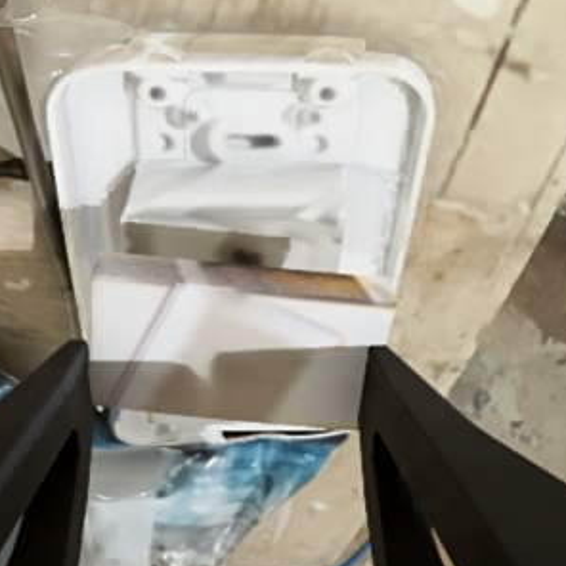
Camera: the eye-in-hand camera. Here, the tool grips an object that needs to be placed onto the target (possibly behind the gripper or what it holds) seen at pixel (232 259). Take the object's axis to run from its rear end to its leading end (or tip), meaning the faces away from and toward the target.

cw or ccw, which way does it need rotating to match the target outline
ccw
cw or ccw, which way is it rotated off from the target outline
cw
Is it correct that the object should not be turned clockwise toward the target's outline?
Yes
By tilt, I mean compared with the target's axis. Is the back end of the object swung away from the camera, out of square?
No
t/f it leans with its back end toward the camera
true
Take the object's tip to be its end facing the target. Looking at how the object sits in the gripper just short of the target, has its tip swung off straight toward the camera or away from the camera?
Its tip has swung 13° away from the camera.
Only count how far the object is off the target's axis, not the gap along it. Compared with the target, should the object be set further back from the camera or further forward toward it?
Further back
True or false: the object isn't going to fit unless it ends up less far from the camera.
False
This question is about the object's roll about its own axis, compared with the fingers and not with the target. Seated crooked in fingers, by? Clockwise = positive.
+6°
